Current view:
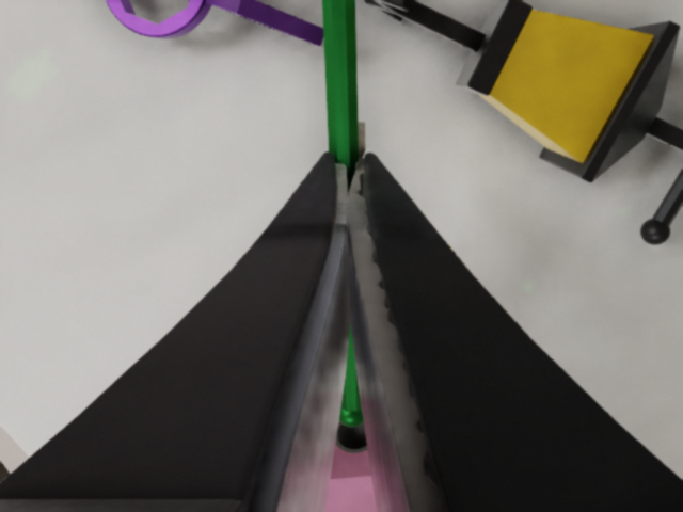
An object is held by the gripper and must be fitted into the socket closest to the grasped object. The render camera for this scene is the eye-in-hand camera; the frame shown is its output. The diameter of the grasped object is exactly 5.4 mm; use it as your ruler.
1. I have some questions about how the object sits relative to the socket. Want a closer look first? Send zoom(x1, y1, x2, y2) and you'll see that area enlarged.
zoom(270, 280, 460, 470)
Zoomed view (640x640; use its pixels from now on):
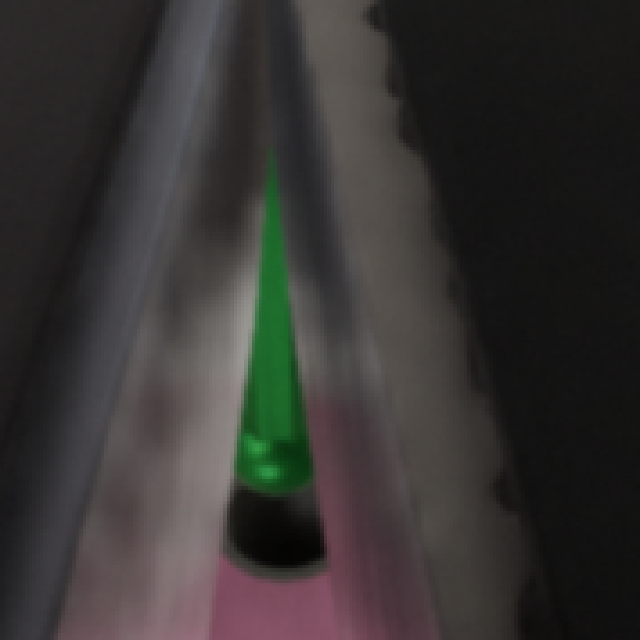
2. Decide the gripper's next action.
Tilt the object's back end 10° to the near side, pivoting on its leading end. Move the object 0.28 cm to the far side. Then slide it straight in.
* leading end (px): [278, 481]
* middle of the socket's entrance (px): [285, 518]
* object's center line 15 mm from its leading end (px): [270, 242]
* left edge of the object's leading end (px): [231, 482]
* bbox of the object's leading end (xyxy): [231, 449, 326, 514]
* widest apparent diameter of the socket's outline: 119 px
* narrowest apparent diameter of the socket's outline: 98 px
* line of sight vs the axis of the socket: 37°
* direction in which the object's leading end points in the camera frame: [0.03, 0.89, 0.46]
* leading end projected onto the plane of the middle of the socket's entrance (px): [282, 562]
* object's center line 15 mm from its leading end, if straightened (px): [269, 277]
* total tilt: 10°
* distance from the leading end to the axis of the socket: 0.28 cm
